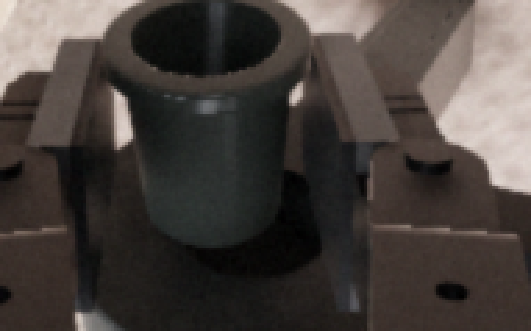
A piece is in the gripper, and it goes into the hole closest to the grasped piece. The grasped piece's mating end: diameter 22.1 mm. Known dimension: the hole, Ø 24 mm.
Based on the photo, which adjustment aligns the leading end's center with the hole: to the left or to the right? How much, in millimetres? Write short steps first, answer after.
Leading end at (213, 206), hole at (255, 218)
Gap along the axis ≈ 3.0 mm
Pushed straight in, it lands at (214, 220)
Its miss has a component of 41.2 px to the left
Scale that way ≈ 6.49 px/mm
Offset = 41.2 / 6.49 = 6.3 mm
Answer: right, 6.3 mm

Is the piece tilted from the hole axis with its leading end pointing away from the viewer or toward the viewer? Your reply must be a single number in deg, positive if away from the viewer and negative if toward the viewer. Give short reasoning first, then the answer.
If it were straight, the piece would be seen about 46° from end-on
It's seen about 50° from end-on
Its tail end leans 50 - 46 = 4° away from the viewer, so its leading end points toward the viewer
Answer: -4

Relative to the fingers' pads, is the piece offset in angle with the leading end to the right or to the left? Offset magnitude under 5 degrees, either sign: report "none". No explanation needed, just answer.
none

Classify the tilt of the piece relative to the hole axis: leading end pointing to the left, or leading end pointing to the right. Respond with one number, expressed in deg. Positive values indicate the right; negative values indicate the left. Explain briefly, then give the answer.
Leading end at (213, 206)
30 mm back along its center line: (205, 37)
If it were straight, that would be at (200, 47)
The difference has a component of 5.7 px to the right
At about 7.19 px/mm, that's 5.7 / 7.19 = 0.8 mm
Its tail end leans asin(0.8 / 30) = 2° that way, so its leading end points to the left
Answer: -2
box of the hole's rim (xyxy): [178, 165, 334, 278]
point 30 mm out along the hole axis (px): (247, 61)
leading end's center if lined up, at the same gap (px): (254, 203)
